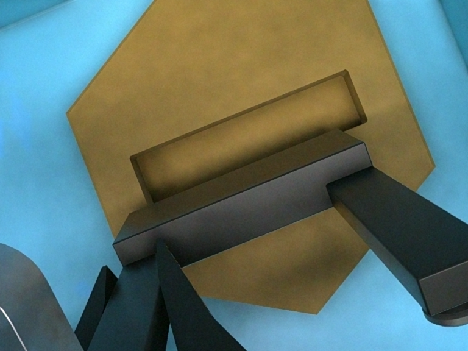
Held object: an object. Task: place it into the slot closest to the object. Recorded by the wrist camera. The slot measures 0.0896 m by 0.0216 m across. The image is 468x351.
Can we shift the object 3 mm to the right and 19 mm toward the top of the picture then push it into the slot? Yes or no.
No. Swing the object's rear end 5° to the left and 13° toward the top of the picture, pivoting on its bottom. Then make that move, and guide it straight in.
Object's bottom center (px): (240, 190)
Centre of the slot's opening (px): (247, 139)
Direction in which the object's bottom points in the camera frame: [-0.05, -0.21, 0.98]
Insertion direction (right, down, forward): [0.05, 0.01, 1.00]

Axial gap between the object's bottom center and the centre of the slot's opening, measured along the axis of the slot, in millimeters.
Unclear from nearly end-on: probably 0 to 8 mm. A look from the side would settle it.
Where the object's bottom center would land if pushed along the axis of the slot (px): (240, 190)
